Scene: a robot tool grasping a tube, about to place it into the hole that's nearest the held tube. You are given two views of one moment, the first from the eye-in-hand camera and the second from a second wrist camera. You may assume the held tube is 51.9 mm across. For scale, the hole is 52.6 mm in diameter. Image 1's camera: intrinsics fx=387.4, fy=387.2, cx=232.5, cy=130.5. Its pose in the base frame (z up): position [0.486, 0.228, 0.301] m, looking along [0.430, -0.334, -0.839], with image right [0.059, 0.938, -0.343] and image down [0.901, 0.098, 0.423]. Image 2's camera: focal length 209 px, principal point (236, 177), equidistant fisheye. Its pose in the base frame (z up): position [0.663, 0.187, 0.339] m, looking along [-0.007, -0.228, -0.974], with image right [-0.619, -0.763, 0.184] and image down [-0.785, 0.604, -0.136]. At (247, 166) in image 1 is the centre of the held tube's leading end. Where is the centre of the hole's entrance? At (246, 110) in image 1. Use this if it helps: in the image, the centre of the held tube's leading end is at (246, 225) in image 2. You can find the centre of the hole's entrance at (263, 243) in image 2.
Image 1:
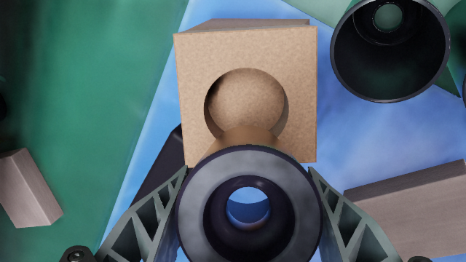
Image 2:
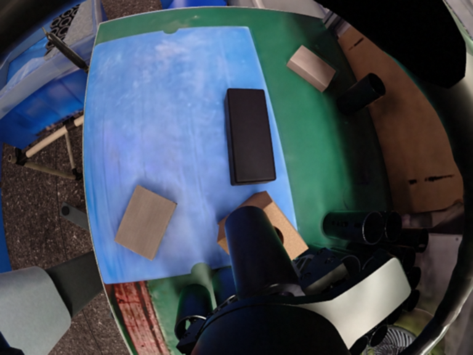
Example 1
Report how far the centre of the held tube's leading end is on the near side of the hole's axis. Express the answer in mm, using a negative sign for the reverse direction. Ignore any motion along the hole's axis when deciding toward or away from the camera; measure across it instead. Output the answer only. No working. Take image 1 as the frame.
-34.8
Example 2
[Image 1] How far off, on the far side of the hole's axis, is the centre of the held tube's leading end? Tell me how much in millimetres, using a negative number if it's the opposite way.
34.8
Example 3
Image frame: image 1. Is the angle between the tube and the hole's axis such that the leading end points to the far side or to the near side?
far side
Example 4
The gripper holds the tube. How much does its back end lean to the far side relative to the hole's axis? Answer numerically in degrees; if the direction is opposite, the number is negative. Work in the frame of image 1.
-12
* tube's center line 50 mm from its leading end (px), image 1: (247, 182)
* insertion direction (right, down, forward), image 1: [0.02, -0.28, 0.96]
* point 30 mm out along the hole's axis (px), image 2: (266, 256)
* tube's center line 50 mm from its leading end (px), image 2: (256, 253)
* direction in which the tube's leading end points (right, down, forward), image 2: [-0.15, -0.35, 0.92]
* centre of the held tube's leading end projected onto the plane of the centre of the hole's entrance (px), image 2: (246, 223)
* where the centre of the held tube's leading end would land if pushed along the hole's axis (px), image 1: (247, 163)
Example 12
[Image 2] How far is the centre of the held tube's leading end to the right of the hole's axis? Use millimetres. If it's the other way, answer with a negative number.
-14.1
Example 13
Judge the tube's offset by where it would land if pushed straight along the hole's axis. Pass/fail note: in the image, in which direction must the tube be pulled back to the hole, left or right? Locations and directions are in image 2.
Right
